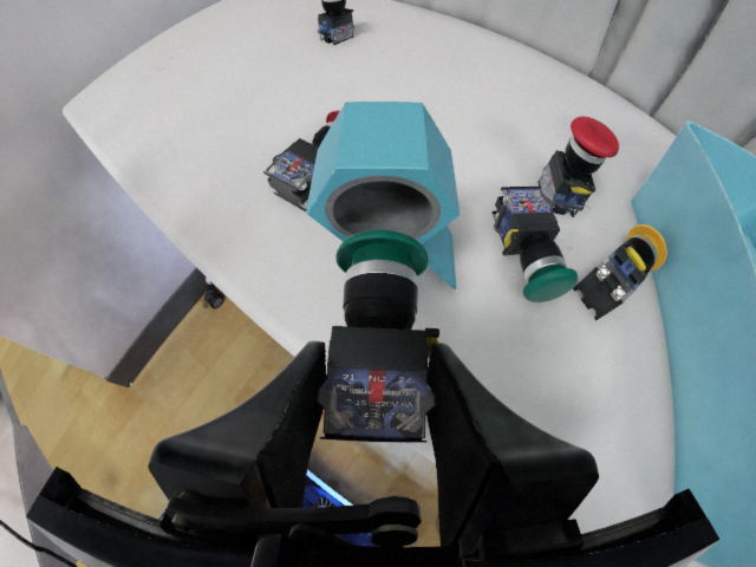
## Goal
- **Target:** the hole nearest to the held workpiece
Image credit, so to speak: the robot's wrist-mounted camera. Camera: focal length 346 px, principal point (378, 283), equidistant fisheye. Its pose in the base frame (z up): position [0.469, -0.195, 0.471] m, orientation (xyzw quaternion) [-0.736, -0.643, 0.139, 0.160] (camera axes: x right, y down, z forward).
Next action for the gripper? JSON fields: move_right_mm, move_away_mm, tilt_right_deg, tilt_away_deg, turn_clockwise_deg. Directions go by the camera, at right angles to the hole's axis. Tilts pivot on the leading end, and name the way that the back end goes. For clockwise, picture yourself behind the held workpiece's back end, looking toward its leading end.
{"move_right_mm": -0.3, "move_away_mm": -3.4, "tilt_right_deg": 1, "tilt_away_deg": 1, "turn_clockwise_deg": 0}

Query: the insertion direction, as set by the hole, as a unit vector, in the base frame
[-0.99, 0.16, 0.00]

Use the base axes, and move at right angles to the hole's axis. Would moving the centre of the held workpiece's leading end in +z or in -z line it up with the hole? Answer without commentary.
+z

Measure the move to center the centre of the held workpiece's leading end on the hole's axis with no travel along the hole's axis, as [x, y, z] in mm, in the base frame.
[-0.1, -0.3, 3.4]

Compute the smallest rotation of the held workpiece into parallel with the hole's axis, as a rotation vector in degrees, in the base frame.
[0, 1, 1]
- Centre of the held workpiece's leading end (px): (382, 250)
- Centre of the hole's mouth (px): (382, 214)
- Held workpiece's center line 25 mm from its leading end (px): (379, 306)
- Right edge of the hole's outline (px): (432, 216)
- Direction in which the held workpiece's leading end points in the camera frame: [0.05, -0.90, 0.43]
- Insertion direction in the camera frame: [0.03, -0.91, 0.41]
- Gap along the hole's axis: 16.3 mm
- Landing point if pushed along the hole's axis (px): (383, 218)
